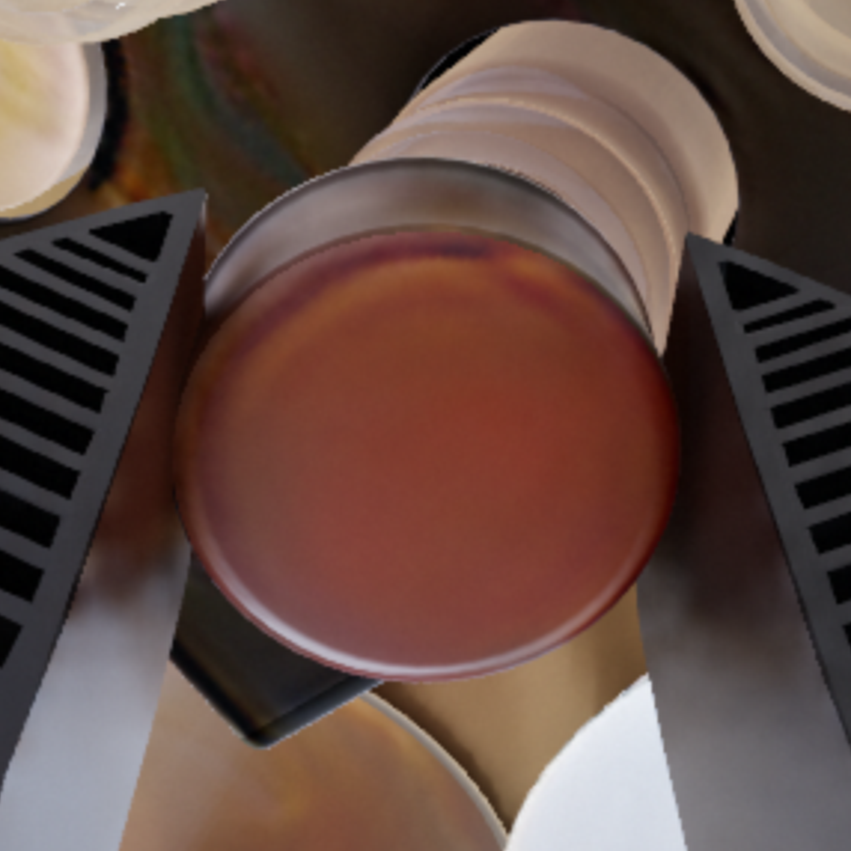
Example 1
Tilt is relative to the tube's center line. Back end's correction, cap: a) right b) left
b
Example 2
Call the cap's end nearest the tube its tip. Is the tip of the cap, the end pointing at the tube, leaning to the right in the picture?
No
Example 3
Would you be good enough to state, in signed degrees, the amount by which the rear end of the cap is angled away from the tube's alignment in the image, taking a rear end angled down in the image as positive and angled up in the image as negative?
-3°
